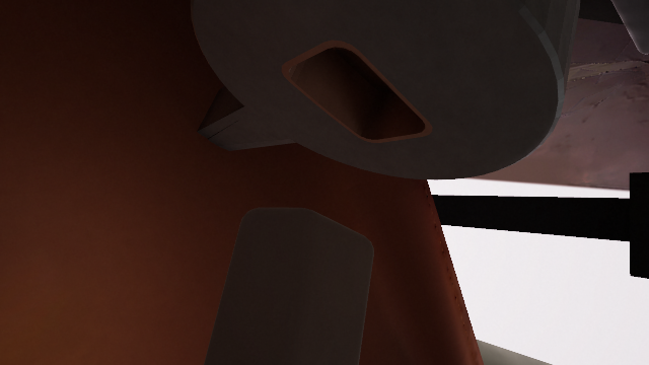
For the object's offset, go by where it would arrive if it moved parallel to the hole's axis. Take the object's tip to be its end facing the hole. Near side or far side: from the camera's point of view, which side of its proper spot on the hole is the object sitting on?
Far side

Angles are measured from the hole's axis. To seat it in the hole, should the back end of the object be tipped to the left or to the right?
left
